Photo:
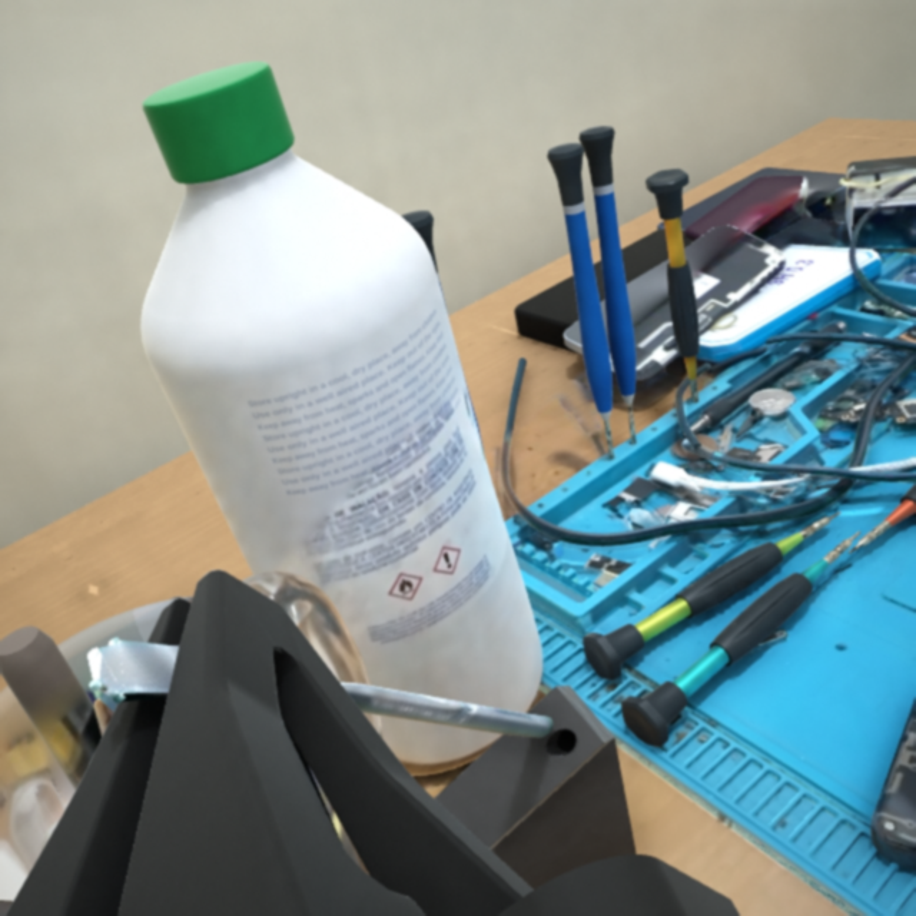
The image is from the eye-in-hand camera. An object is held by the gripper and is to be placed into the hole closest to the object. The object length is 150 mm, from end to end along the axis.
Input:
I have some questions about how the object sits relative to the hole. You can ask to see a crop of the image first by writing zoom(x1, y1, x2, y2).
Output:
zoom(460, 660, 610, 810)
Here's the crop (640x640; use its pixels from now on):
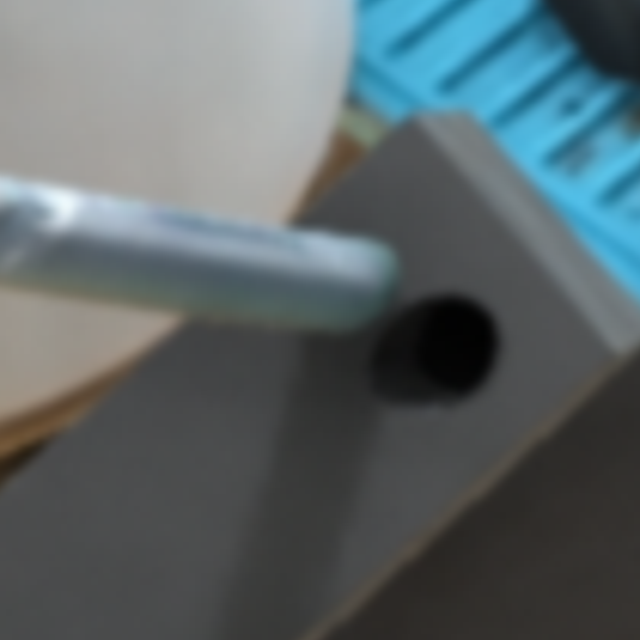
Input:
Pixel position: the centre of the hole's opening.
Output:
(433, 354)
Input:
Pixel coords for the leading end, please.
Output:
(365, 288)
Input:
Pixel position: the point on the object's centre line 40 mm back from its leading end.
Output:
(101, 243)
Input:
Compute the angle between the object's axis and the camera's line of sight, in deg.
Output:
19°
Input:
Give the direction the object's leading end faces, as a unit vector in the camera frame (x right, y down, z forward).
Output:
[0.40, 0.31, 0.86]
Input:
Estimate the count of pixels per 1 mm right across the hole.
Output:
17.4
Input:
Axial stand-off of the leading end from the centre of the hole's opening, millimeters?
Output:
Can't tell exactly when looking along the axis: roughly 0 to 10 mm. A side view would help.
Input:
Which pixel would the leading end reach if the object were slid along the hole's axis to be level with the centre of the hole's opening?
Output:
(366, 288)
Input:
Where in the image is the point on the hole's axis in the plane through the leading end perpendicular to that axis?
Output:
(432, 355)
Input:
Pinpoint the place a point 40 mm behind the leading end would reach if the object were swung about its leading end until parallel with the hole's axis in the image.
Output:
(219, 329)
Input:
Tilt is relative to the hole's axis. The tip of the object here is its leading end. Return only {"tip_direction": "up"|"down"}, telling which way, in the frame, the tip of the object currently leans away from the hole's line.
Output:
{"tip_direction": "down"}
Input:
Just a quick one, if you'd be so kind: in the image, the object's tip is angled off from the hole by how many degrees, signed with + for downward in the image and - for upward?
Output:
+6°
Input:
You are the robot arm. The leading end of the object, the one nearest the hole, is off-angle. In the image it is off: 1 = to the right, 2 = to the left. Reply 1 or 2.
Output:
1
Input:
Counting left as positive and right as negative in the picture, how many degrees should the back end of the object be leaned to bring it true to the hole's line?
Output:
-9°
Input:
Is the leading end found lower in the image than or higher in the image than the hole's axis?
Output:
higher
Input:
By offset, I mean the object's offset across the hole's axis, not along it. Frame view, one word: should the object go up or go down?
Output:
down
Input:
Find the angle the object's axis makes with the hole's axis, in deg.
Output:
10°
